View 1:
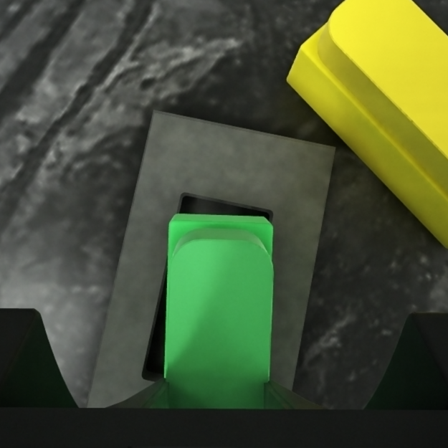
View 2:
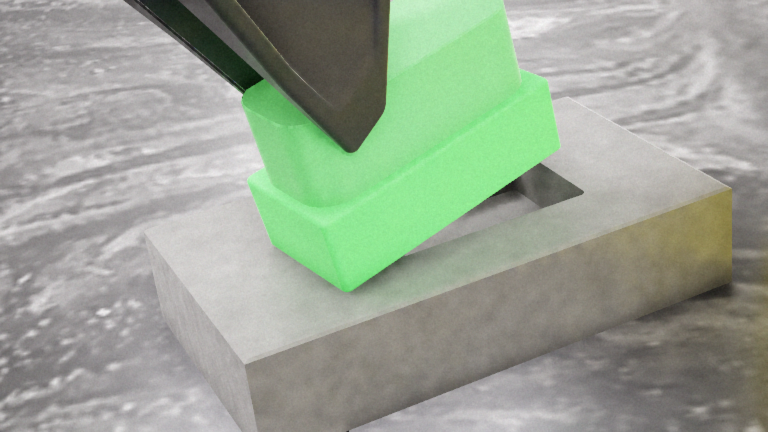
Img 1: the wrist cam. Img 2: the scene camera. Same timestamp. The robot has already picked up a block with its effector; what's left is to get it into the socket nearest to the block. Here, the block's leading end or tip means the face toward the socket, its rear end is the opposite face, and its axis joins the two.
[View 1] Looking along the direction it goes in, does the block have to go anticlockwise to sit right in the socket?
No
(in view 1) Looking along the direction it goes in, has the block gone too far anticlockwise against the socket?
Yes
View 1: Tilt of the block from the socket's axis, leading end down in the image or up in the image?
up
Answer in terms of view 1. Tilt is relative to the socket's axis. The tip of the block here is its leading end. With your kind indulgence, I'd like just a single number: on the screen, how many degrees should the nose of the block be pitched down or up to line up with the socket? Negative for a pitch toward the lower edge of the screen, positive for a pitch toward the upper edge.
-10.6°
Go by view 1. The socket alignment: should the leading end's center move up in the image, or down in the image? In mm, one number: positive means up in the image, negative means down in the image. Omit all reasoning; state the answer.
4.5
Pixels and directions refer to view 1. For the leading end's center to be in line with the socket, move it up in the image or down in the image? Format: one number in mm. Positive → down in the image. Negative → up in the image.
-4.5
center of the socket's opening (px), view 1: (208, 292)
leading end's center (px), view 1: (216, 307)
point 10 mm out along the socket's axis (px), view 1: (208, 295)
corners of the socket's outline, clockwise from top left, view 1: (181, 191), (274, 210), (237, 399), (140, 378)
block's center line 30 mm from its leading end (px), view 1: (218, 339)
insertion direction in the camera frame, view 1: [-0.01, 0.14, 0.99]
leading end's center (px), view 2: (416, 194)
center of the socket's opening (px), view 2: (427, 207)
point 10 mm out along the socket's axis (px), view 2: (422, 169)
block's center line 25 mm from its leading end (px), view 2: (389, 102)
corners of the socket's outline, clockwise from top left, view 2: (269, 222), (511, 143), (586, 193), (328, 282)
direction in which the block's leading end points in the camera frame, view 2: [0.25, 0.79, 0.55]
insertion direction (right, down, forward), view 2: [0.11, 0.88, 0.47]
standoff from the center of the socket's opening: 6.1 mm
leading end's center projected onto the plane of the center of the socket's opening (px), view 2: (419, 218)
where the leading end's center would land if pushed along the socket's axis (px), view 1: (216, 306)
